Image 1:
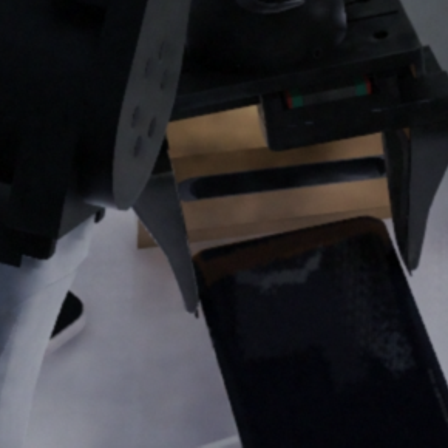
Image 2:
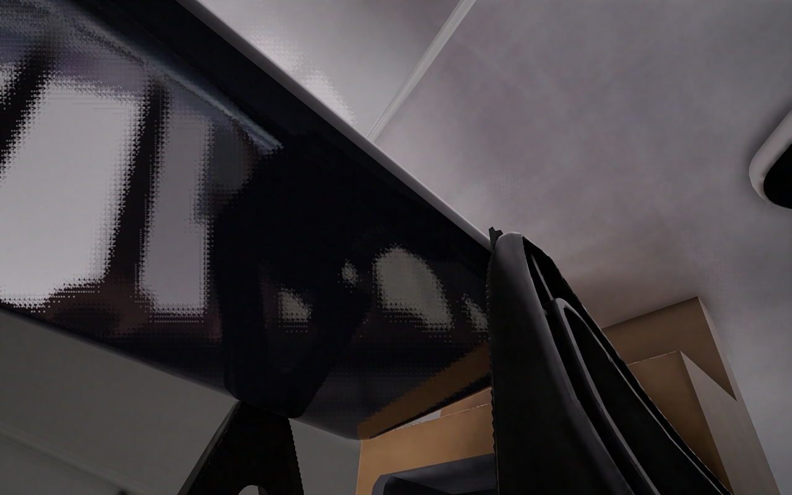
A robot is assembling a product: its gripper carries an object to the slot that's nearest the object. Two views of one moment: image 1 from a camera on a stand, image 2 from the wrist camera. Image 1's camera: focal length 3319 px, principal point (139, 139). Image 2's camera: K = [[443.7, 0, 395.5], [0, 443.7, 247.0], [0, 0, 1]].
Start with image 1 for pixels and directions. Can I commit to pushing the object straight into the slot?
Not yet. Twist the object 6.3° clockwise, as seen from its tail end. Move the object 10 mm right and 13 mm to the near side. Then slide it straight in.
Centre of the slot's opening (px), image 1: (289, 177)
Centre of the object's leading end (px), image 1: (284, 236)
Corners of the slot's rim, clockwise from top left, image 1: (189, 179), (388, 155), (388, 175), (189, 199)
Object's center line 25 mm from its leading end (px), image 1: (297, 274)
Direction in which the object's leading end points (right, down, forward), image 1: [-0.15, -0.53, 0.83]
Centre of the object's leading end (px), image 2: (456, 393)
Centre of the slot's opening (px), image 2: (484, 477)
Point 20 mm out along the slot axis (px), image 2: (429, 458)
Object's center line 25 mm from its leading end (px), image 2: (383, 355)
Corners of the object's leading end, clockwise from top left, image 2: (366, 422), (577, 324), (586, 351), (365, 445)
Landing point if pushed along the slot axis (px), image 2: (497, 412)
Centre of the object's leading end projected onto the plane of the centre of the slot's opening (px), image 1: (275, 212)
